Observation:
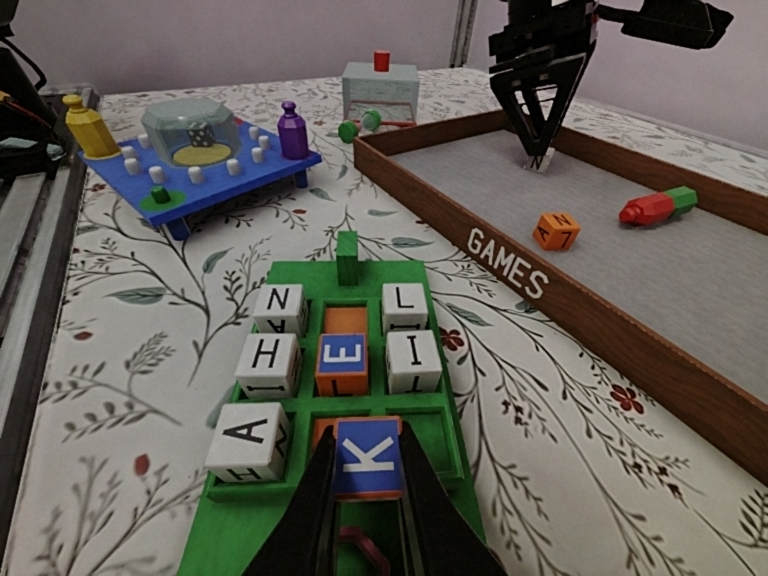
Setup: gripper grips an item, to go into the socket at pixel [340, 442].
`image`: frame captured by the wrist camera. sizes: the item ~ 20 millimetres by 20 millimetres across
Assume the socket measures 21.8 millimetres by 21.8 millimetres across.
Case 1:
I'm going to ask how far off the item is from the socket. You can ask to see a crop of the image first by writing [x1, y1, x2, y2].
[240, 336, 480, 576]
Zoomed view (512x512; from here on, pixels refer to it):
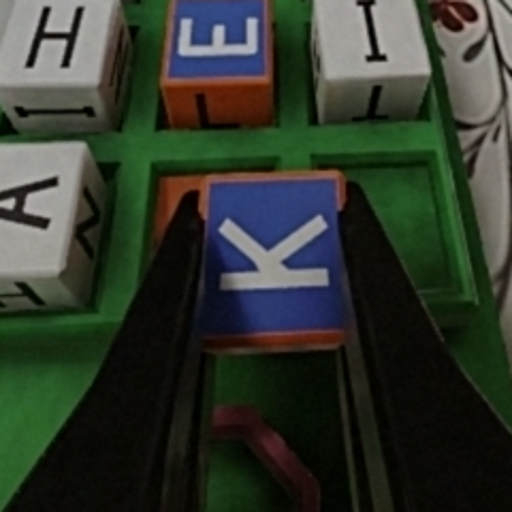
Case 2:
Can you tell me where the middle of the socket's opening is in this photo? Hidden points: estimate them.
[213, 226]
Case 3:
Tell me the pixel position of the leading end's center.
[273, 273]
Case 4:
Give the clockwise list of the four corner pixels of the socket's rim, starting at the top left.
[152, 161], [279, 156], [283, 300], [136, 308]
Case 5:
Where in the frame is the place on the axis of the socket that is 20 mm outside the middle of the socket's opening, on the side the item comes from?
[205, 181]
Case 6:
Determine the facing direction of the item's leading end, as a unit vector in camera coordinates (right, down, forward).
[-0.04, 0.60, 0.80]
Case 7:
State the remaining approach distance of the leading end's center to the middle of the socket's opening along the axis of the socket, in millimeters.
8.7 mm
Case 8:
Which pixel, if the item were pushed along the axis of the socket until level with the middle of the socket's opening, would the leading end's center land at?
[273, 289]
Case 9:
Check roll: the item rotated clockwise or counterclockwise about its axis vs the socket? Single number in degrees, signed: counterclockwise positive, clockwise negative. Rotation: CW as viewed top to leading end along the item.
-0.3
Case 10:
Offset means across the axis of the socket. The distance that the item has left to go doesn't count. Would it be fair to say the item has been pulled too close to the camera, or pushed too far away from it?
pulled
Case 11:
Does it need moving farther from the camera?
Yes.
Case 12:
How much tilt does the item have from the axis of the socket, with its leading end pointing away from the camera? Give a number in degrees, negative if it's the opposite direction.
7.3
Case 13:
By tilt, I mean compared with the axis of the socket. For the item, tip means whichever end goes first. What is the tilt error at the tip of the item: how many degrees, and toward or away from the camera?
7.3° away from the camera
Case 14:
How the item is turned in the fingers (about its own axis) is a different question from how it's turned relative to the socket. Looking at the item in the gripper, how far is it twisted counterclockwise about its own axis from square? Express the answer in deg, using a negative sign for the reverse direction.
-0.4
